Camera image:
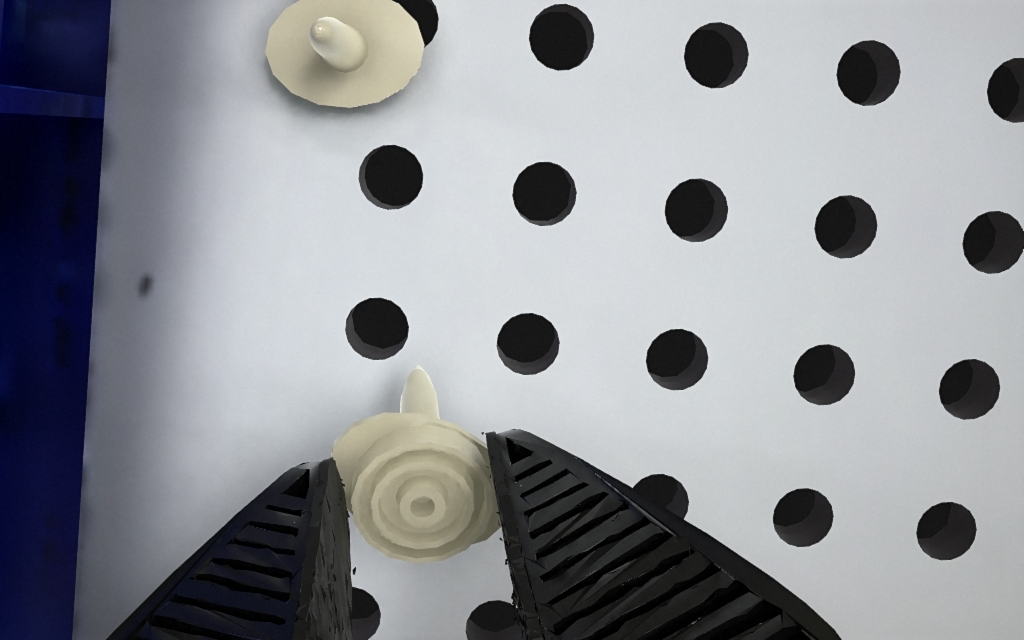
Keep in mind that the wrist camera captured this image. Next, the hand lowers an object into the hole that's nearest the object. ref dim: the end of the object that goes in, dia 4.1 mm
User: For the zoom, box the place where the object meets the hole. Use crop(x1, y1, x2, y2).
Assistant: crop(290, 260, 540, 510)
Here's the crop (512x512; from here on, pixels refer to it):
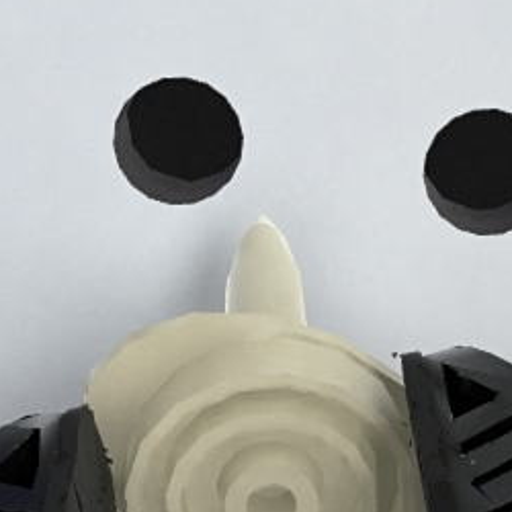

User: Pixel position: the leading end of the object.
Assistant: (261, 213)

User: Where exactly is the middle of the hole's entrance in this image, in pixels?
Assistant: (178, 141)

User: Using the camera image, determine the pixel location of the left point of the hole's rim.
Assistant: (112, 141)

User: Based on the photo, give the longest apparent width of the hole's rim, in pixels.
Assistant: 131

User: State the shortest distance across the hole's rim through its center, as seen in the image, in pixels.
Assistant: 126

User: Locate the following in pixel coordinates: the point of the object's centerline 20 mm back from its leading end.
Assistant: (266, 348)

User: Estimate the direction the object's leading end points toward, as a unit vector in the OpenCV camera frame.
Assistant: [-0.09, -0.40, 0.91]

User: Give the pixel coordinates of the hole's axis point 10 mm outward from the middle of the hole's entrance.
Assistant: (168, 161)

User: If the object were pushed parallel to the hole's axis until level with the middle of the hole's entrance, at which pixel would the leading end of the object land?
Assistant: (271, 173)

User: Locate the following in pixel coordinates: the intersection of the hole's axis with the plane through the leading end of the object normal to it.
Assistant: (159, 178)

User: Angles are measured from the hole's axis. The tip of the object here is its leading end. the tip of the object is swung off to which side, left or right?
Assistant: left

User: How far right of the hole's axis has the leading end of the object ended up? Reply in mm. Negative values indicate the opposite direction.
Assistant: 7.3

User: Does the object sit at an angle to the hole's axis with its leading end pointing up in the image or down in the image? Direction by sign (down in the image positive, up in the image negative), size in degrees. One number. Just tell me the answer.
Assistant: -15

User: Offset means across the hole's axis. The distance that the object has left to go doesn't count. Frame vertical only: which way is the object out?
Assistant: Toward the bottom

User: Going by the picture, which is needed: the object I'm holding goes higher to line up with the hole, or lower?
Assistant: higher
